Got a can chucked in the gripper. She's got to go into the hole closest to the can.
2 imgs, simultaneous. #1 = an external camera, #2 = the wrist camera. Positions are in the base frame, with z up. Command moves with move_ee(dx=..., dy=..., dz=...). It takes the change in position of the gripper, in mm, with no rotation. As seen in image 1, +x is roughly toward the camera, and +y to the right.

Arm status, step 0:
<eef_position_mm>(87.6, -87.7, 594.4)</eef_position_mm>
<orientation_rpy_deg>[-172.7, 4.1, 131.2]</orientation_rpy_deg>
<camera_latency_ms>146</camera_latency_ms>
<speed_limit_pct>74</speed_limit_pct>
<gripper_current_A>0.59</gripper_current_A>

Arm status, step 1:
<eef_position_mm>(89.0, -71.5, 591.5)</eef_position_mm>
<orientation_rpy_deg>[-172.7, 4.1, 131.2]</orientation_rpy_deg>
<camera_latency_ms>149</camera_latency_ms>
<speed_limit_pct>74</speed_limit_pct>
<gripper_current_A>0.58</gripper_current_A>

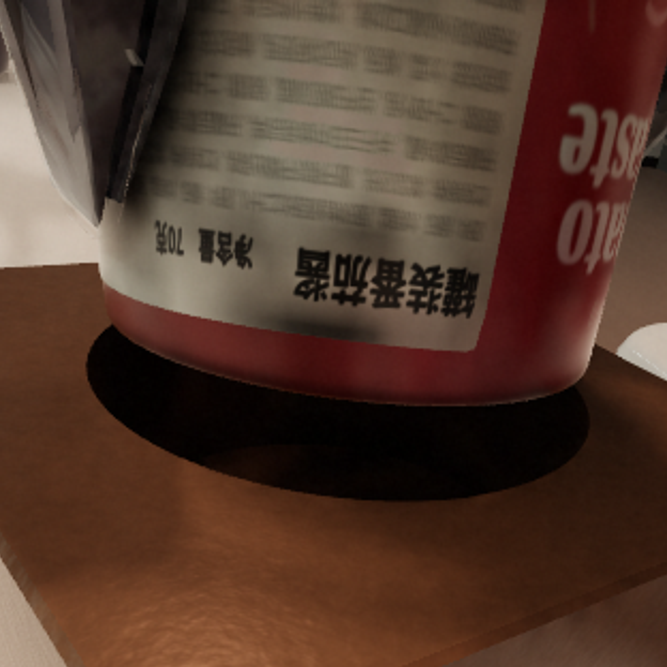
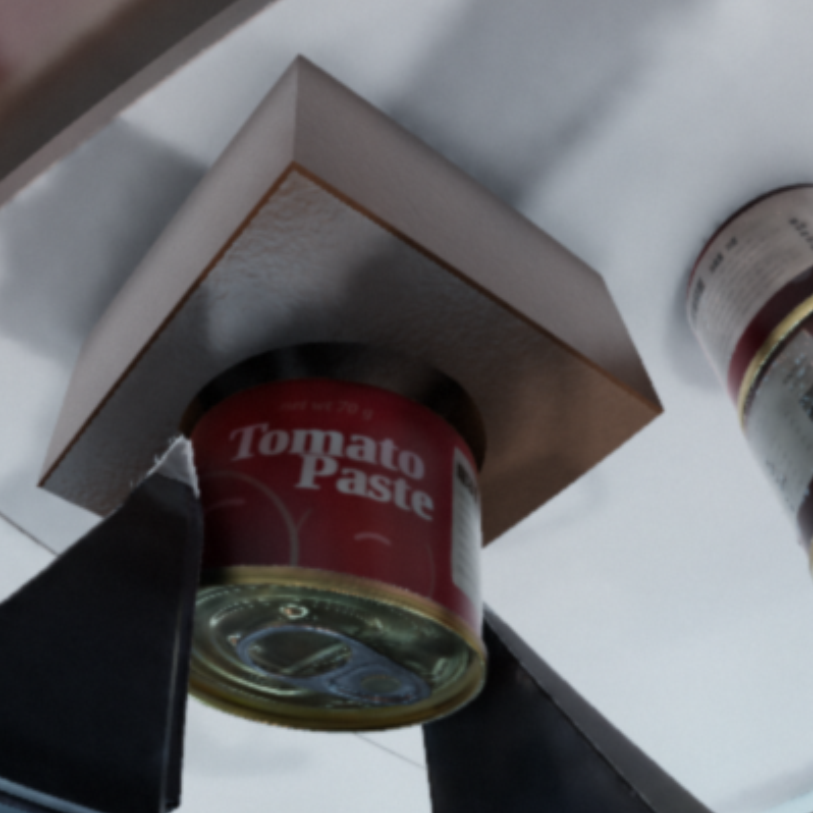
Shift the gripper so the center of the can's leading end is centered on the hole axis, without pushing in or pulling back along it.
move_ee(dx=0.1, dy=-0.2, dz=0.0)

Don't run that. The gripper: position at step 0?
(87.6, -87.7, 594.4)

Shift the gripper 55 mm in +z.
move_ee(dx=0.0, dy=0.0, dz=55.0)
